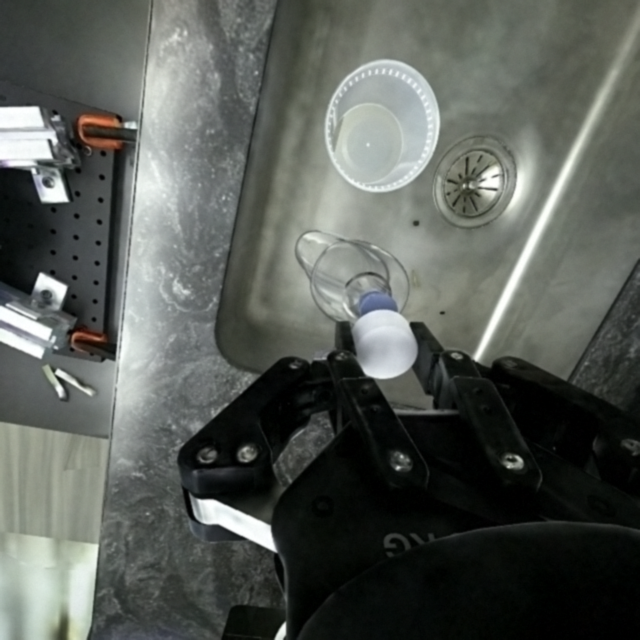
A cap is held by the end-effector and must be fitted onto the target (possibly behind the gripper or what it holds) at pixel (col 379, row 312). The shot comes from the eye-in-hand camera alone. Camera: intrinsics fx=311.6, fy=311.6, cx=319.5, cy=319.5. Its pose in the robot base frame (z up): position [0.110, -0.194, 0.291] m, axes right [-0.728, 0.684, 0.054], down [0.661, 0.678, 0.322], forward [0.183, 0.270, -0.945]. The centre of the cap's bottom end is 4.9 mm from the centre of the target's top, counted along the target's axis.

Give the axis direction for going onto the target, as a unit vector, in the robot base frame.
[0.00, 0.00, -1.00]

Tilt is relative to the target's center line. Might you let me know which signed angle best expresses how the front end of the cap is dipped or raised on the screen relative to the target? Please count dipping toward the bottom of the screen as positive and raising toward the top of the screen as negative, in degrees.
-10°

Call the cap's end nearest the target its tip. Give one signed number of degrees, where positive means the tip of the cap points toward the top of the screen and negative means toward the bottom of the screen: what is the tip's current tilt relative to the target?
10

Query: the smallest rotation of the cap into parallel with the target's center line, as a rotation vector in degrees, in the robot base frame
[5, -9, 0]

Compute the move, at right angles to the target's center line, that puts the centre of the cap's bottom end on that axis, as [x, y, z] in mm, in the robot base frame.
[-7.8, -8.5, 0.0]

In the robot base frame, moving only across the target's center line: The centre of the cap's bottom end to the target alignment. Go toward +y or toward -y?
-y

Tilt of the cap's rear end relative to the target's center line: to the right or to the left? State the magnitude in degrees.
left, 3 degrees

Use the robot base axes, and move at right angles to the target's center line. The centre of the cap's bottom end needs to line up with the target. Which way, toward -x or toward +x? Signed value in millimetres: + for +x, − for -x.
-7.8

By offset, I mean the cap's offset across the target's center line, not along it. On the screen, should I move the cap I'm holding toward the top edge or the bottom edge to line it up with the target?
top

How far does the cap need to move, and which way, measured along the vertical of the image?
11.6 mm toward the top

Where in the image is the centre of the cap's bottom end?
(380, 335)

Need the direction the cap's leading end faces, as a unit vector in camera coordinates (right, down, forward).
[0.00, -0.49, 0.87]

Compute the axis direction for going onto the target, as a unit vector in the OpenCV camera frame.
[-0.05, -0.32, 0.95]

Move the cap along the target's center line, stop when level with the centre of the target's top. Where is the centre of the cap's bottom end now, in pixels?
(378, 332)
